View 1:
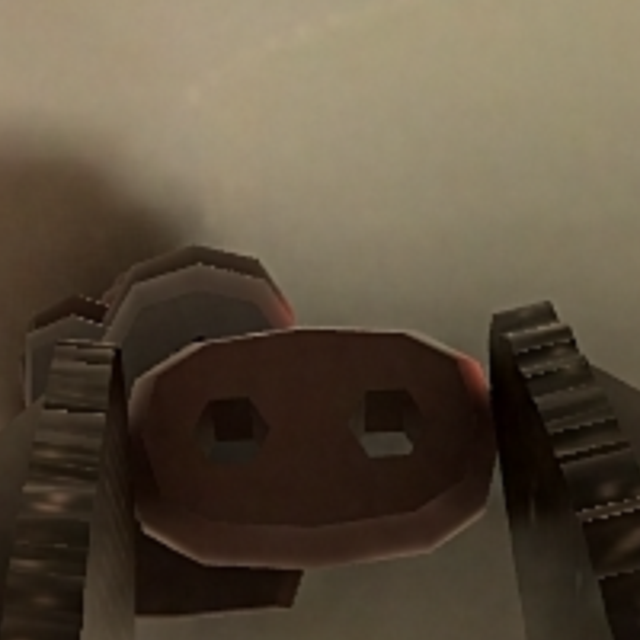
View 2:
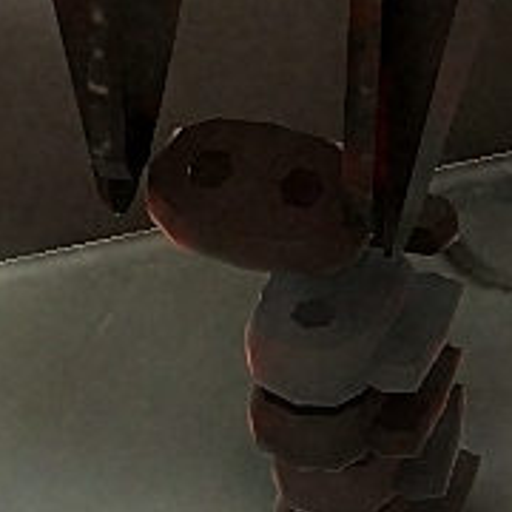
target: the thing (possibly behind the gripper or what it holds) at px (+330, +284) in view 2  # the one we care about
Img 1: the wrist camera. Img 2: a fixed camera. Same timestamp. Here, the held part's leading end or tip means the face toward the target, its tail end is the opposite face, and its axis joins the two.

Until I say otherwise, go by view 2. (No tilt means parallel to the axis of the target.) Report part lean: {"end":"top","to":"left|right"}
{"end":"top","to":"left"}
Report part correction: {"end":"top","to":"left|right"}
{"end":"top","to":"right"}
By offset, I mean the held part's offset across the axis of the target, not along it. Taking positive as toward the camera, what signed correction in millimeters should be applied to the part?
+3.6 mm
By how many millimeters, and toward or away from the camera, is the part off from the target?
3.6 mm away from the camera.
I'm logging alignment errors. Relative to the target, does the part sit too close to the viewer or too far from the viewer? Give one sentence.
It sits too far from the viewer.
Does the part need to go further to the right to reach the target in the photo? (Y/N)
Y
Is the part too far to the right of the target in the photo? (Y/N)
N
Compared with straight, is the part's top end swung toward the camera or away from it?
The top end is swung toward the camera.
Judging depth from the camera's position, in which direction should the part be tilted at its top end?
Away from the camera's position
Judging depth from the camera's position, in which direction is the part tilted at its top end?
Toward the camera's position
